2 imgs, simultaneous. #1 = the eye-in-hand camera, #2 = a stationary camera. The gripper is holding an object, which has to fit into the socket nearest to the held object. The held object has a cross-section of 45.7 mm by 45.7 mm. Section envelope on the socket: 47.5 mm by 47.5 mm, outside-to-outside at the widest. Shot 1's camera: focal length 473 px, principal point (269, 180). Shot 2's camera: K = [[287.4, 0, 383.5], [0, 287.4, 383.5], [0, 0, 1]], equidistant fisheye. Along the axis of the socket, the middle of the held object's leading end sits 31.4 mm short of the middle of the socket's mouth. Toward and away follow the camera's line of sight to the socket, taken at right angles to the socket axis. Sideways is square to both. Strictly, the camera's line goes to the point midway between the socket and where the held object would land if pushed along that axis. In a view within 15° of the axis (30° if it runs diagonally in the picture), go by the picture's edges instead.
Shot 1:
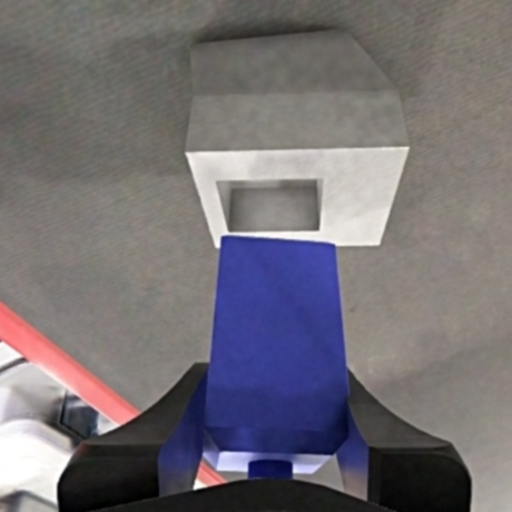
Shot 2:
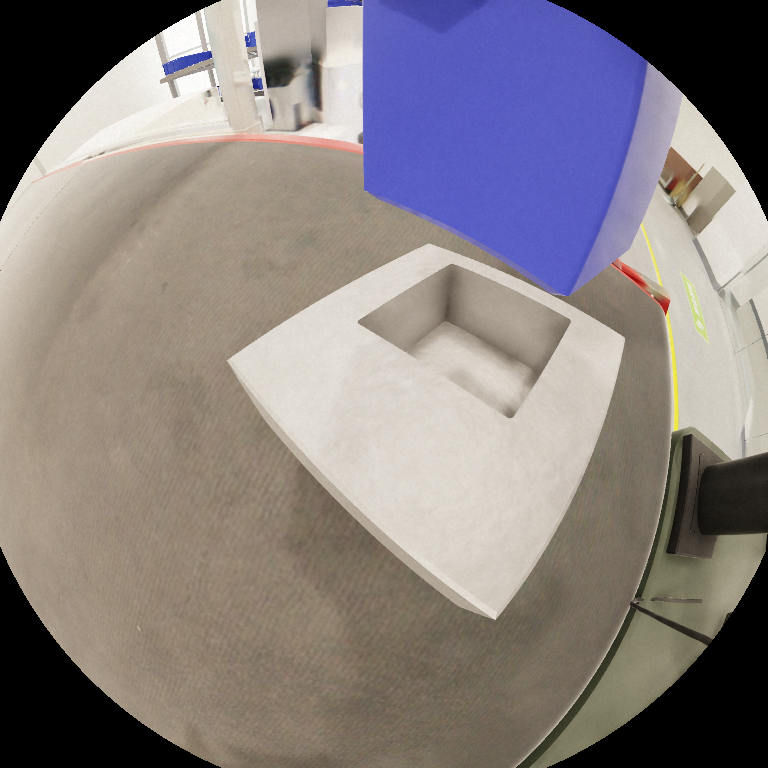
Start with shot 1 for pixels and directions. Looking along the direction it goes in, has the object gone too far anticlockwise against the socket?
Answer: No

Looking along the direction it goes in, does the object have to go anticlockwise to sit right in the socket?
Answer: Yes

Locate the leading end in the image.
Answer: (272, 264)

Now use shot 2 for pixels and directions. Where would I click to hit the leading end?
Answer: (512, 216)

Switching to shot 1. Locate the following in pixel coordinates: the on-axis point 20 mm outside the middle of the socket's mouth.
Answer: (271, 245)

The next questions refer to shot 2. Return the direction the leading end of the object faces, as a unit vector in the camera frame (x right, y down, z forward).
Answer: [-0.01, 0.58, 0.82]

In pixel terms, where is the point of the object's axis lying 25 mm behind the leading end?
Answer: (536, 108)

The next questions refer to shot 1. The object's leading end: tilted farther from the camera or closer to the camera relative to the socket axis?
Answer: farther

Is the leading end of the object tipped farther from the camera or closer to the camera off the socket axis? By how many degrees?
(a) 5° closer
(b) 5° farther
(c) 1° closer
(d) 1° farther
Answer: b

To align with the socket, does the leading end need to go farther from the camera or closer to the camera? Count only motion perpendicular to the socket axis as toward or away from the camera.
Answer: farther

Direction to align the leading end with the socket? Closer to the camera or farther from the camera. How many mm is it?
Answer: farther, 4.8 mm

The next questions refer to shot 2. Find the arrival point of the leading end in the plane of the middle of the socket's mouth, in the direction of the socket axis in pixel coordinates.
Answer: (488, 326)

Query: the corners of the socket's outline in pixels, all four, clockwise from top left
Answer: (355, 322), (451, 263), (571, 320), (511, 420)

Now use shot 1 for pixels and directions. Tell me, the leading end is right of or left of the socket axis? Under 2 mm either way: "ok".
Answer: ok

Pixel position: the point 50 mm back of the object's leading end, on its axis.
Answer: (271, 385)

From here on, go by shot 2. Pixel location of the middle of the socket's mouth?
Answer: (475, 318)

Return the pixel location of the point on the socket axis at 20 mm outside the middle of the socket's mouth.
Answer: (487, 254)

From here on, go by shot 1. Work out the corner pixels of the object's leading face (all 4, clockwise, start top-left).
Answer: (222, 232), (334, 240), (313, 291), (218, 284)

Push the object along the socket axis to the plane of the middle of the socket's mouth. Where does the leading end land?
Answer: (272, 202)

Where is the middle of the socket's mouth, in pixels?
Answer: (271, 207)

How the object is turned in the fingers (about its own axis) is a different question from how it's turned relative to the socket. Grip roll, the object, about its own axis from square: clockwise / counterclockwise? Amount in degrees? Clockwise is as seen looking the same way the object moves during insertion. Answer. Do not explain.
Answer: clockwise, 8°

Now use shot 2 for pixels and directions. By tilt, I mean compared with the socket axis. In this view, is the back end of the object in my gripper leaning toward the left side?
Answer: No

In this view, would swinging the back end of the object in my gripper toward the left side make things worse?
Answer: No

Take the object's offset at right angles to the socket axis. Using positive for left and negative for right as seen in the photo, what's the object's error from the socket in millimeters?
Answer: -4.2 mm
